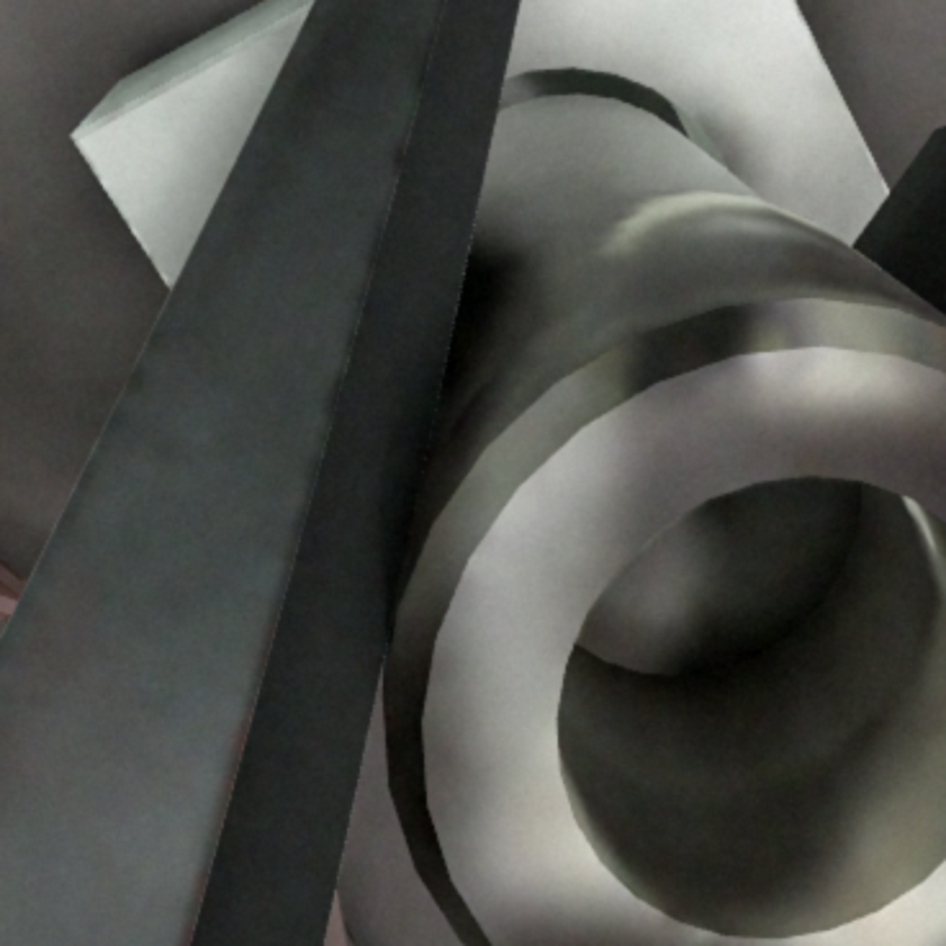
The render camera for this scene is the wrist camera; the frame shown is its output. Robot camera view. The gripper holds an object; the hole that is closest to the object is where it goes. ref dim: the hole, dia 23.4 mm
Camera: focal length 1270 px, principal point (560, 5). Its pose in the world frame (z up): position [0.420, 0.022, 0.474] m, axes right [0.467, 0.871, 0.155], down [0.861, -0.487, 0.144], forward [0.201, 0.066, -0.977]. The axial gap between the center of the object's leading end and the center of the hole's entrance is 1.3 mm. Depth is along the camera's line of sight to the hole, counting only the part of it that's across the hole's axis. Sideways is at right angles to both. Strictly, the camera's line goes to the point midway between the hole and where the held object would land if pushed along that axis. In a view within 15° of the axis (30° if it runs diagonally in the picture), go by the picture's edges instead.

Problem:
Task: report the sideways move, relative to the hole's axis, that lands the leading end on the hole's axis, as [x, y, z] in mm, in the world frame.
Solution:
[-0.2, -0.4, 0.0]
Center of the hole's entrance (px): (560, 253)
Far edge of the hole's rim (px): (634, 411)
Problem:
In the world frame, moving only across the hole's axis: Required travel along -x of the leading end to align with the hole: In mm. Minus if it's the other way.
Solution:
0
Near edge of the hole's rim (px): (481, 85)
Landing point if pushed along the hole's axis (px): (567, 253)
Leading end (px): (571, 260)
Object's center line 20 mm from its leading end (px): (634, 378)
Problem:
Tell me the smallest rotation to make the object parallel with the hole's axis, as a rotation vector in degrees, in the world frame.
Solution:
[1, 4, 0]
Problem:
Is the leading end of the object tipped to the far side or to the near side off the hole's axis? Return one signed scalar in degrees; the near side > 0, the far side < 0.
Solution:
-4
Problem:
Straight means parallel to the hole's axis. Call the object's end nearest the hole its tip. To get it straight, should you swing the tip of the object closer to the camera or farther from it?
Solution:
closer
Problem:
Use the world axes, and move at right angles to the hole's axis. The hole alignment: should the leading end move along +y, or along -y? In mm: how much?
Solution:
0 mm
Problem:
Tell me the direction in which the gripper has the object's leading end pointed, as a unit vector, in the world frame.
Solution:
[0.08, -0.02, -1.00]
